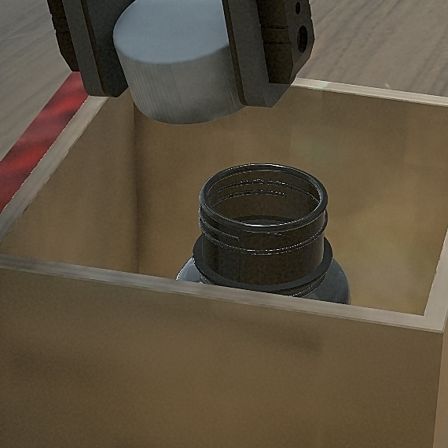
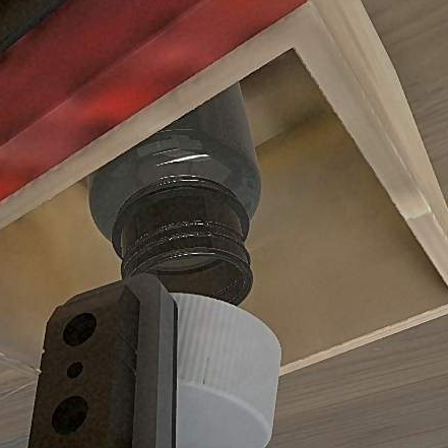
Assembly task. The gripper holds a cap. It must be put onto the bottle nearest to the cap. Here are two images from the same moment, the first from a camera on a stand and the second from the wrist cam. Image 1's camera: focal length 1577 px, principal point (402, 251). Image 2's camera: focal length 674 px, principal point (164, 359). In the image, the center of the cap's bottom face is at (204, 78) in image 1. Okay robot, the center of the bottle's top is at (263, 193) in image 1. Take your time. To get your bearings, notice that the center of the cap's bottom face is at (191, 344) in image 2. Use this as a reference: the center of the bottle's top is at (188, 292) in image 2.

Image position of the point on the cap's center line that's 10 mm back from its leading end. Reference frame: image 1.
(193, 46)
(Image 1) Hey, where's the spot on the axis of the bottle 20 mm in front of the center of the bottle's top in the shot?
(265, 123)
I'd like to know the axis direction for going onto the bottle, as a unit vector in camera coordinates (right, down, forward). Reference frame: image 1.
[-0.06, 0.84, 0.54]
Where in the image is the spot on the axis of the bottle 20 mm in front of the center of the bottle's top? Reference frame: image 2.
(199, 363)
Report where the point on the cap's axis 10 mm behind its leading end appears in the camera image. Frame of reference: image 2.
(183, 387)
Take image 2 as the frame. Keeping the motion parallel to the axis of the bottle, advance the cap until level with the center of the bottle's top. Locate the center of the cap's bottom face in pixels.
(177, 245)
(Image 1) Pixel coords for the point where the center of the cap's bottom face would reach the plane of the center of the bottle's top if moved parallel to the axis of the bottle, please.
(204, 167)
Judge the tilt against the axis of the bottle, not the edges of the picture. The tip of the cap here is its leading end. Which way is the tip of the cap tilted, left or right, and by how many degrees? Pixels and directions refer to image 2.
Right, 16 degrees
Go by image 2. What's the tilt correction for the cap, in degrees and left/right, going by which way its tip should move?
16° left
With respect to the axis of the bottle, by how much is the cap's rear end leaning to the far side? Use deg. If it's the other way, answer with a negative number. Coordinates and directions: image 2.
-4
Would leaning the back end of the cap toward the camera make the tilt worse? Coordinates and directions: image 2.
Yes
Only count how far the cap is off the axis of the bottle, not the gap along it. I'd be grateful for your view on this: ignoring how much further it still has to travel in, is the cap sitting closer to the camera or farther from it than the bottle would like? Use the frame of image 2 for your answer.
closer
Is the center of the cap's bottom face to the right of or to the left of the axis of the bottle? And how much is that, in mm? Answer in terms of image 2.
1 mm left
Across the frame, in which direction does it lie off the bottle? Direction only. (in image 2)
left
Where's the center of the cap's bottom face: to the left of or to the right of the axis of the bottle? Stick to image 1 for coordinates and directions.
left
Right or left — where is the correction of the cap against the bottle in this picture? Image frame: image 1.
Right
